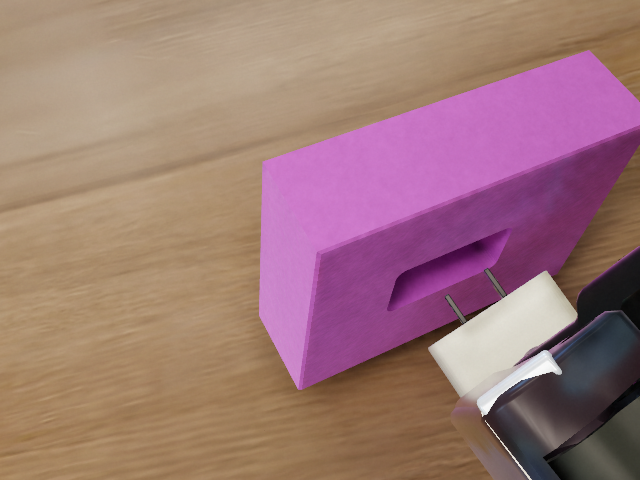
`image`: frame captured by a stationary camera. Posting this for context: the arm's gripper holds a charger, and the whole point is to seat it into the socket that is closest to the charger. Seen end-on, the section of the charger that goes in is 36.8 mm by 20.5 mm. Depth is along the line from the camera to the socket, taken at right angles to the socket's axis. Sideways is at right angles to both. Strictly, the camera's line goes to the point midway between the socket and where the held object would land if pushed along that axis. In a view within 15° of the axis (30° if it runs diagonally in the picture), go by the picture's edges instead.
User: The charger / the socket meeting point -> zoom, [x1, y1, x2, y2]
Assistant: [300, 140, 560, 400]
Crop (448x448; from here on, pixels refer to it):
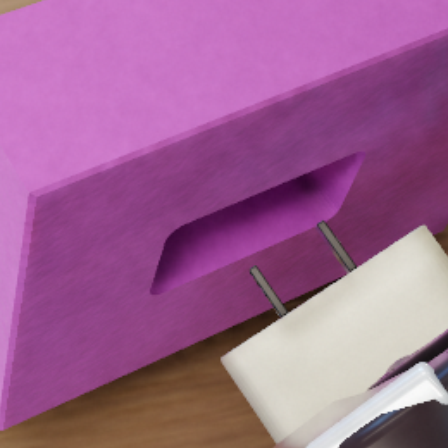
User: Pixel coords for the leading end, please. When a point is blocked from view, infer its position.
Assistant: x=285, y=245
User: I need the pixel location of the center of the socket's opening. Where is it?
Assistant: x=257, y=224
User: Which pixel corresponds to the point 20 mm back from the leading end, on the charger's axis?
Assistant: x=360, y=353
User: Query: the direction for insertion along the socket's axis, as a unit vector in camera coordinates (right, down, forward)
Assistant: [-0.46, -0.75, 0.47]
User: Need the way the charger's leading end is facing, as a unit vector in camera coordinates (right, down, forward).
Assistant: [-0.54, -0.82, 0.21]
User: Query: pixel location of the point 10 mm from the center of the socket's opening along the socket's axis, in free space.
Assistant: x=291, y=272
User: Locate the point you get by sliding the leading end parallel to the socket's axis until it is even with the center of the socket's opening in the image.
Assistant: x=262, y=212
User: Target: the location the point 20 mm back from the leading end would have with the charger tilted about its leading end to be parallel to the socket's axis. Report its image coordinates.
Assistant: x=358, y=349
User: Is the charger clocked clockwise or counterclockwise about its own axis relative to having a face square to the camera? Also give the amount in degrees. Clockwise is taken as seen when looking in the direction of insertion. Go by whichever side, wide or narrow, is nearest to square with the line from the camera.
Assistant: Clockwise, 3 degrees
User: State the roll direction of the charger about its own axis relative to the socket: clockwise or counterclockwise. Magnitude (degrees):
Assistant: Counterclockwise, 26 degrees
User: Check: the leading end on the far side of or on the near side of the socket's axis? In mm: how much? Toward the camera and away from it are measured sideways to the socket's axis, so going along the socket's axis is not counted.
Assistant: Near side, 3.1 mm
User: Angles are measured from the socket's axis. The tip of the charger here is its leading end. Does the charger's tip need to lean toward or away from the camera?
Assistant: It needs to lean away from the camera.
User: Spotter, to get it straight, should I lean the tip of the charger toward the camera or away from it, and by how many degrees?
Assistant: Away from the camera, 16°
